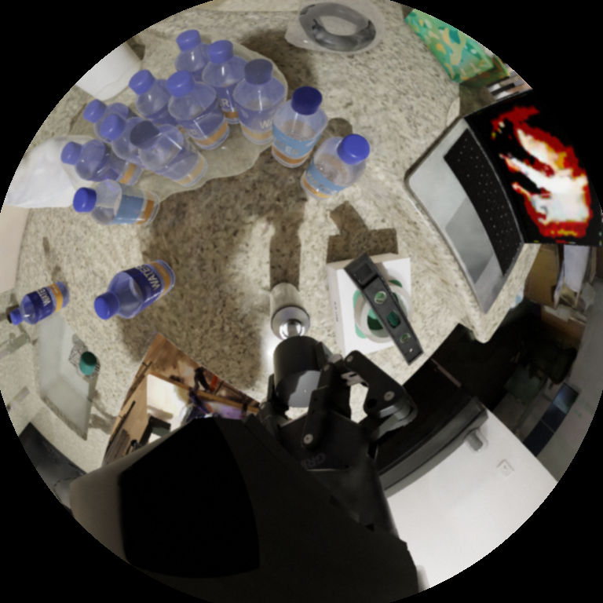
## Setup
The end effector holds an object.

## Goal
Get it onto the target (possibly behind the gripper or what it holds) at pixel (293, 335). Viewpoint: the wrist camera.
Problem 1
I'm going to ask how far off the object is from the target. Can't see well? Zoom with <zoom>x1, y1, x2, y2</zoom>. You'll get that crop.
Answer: <zoom>240, 310, 340, 410</zoom>
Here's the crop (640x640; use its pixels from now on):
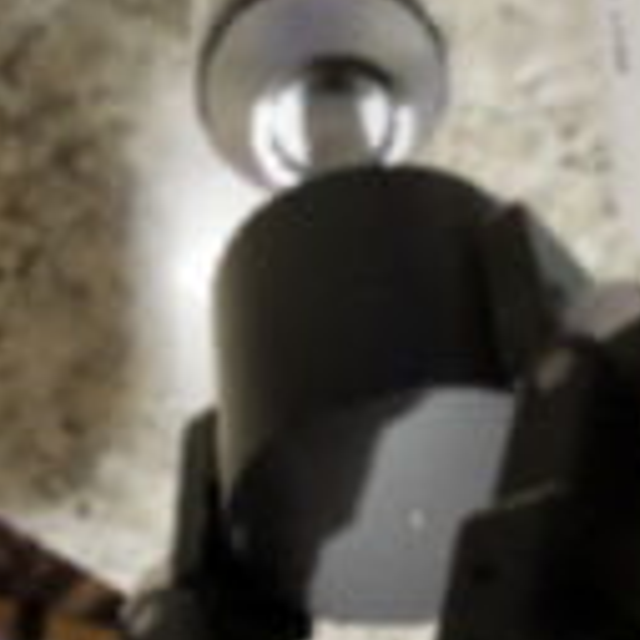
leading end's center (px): (372, 293)
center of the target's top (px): (341, 161)
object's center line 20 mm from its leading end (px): (390, 381)
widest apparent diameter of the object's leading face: 325 px
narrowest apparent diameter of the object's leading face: 242 px
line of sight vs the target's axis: 27°
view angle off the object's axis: 41°
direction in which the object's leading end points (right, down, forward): [-0.14, -0.44, 0.89]
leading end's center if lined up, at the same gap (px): (364, 258)
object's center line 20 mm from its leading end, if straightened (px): (390, 366)
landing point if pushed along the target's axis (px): (348, 194)
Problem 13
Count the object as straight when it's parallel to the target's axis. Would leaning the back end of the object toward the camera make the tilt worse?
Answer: No
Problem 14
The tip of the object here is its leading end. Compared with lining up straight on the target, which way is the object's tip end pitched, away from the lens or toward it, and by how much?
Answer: Toward the lens, 8°
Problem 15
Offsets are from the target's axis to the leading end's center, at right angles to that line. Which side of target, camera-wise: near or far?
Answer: Far.
